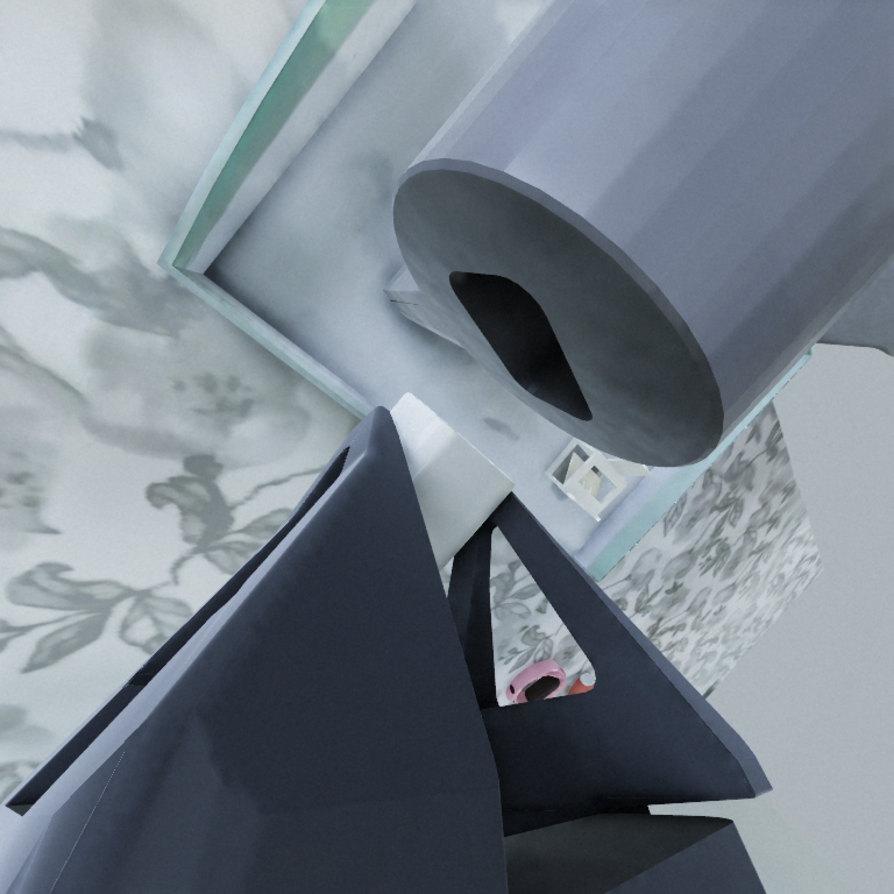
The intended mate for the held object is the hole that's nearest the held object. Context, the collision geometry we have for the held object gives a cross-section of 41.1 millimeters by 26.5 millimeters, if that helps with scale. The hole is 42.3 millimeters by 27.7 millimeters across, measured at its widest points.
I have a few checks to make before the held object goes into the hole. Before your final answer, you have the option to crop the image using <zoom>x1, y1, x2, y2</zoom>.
<zoom>320, 160, 730, 570</zoom>
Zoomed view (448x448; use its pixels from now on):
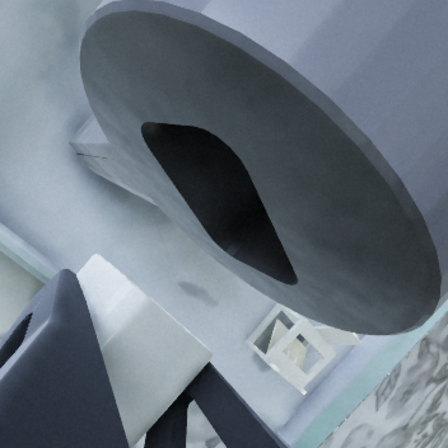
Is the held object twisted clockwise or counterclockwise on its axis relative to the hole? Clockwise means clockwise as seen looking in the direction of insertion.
Counterclockwise
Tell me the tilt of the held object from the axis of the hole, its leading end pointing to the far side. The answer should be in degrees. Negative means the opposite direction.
0
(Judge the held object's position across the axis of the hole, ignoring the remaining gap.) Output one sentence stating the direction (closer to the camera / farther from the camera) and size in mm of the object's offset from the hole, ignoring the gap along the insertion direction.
The object is 22.5 mm farther from the camera.
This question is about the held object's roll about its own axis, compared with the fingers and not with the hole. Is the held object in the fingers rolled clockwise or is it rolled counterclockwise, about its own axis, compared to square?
Clockwise
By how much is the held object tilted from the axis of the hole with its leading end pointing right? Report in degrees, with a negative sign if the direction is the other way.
-1
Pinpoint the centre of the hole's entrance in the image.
(222, 212)
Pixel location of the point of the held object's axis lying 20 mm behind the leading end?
(110, 359)
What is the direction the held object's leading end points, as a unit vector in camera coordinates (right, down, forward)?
[0.65, -0.76, -0.04]
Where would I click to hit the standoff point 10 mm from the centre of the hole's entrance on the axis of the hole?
(189, 249)
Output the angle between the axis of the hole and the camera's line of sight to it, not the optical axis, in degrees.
71 degrees
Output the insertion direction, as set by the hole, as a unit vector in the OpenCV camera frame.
[0.66, -0.75, -0.05]
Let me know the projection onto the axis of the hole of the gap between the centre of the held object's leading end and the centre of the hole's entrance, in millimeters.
22.6 mm
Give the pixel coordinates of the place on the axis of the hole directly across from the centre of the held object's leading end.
(148, 295)
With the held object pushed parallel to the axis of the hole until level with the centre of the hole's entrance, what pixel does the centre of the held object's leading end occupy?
(213, 242)
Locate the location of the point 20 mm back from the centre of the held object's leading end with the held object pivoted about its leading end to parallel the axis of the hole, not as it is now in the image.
(109, 358)
